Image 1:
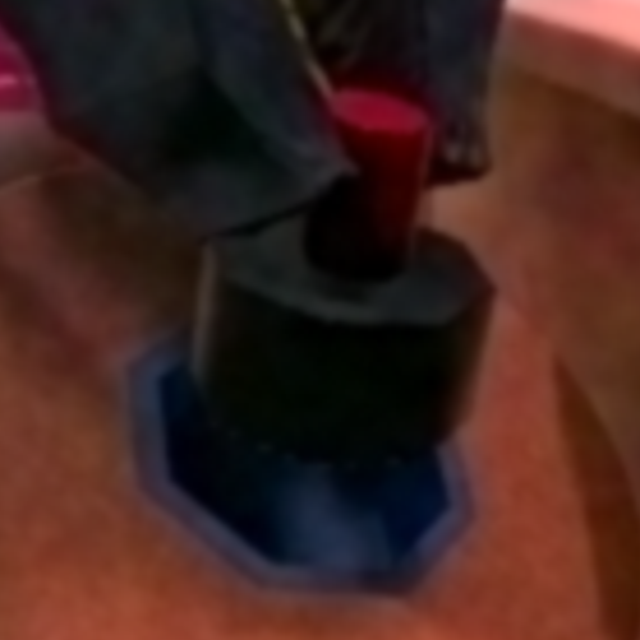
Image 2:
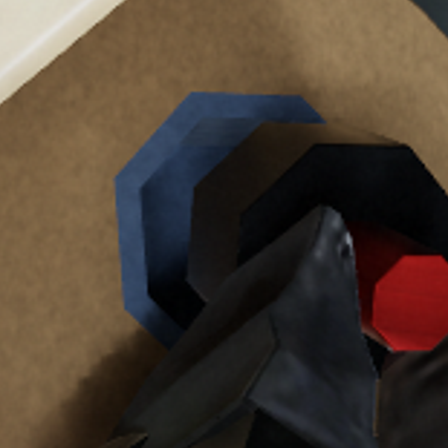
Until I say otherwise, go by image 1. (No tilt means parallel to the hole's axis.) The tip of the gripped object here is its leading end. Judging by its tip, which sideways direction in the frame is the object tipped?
Right

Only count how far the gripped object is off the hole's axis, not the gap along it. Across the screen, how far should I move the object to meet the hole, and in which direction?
0.6 mm to the right

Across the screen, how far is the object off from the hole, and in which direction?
0.6 mm to the left

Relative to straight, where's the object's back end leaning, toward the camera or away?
It's leaning away from the camera.

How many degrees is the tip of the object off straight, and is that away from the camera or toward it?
12°, toward the camera
